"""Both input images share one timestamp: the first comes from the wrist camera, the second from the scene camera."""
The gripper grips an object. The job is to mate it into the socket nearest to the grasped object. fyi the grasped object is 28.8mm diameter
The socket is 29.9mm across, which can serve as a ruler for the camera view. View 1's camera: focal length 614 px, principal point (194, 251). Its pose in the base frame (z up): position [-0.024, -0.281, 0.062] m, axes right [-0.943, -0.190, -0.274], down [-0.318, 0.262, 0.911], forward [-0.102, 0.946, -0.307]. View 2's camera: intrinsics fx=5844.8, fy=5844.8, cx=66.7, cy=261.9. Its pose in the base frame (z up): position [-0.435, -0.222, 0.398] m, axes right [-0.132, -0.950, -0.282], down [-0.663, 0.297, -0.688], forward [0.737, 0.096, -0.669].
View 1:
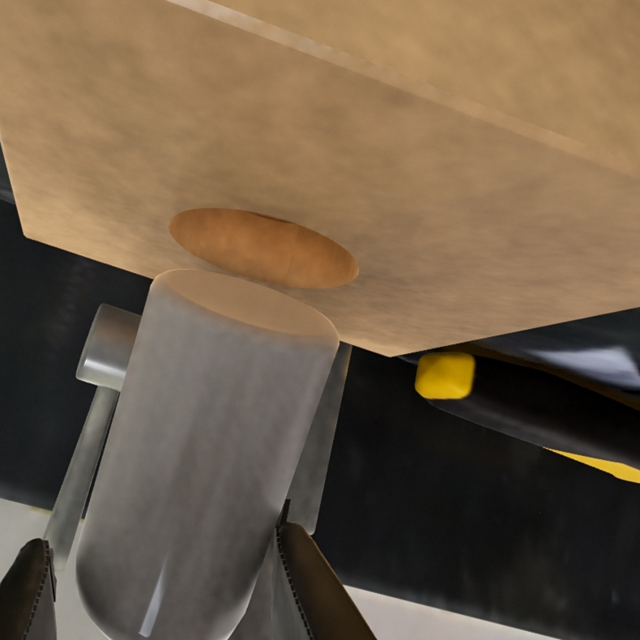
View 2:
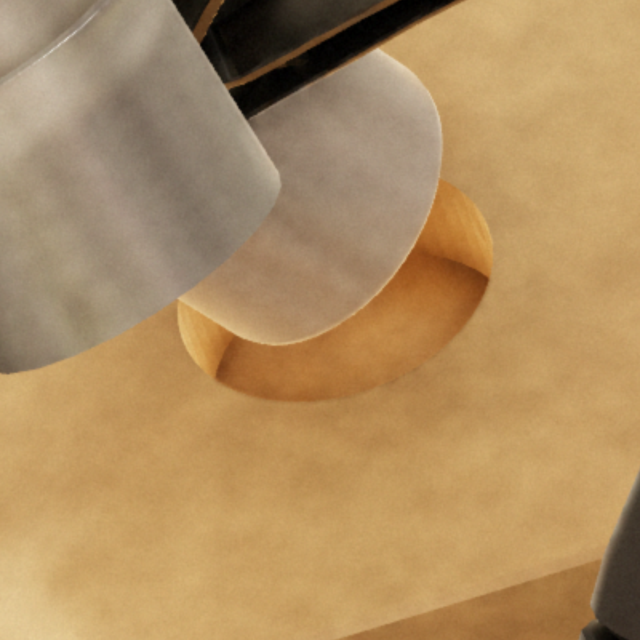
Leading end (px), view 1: (248, 299)
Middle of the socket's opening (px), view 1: (260, 252)
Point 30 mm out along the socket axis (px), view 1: (209, 447)
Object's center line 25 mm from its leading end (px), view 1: (201, 448)
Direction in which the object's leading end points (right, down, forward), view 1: [0.28, -0.94, -0.19]
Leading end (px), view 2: (331, 208)
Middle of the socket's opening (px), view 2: (334, 281)
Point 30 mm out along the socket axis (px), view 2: (249, 49)
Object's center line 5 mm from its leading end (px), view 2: (295, 184)
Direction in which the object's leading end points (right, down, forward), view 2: [0.69, 0.42, 0.58]
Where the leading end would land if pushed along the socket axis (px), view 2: (354, 271)
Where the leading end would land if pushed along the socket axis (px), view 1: (261, 247)
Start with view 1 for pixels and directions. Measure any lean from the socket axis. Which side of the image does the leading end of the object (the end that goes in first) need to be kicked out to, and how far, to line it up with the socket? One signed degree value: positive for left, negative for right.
3°
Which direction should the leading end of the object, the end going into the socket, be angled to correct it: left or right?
left
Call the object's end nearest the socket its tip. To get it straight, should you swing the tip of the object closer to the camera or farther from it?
farther
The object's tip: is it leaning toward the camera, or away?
toward
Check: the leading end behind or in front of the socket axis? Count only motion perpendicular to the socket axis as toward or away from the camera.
In front
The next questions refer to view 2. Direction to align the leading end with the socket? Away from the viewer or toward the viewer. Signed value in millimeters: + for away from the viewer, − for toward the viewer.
-0.3
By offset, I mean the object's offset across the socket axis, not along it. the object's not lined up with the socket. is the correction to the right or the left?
to the left
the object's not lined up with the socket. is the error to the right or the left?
to the right
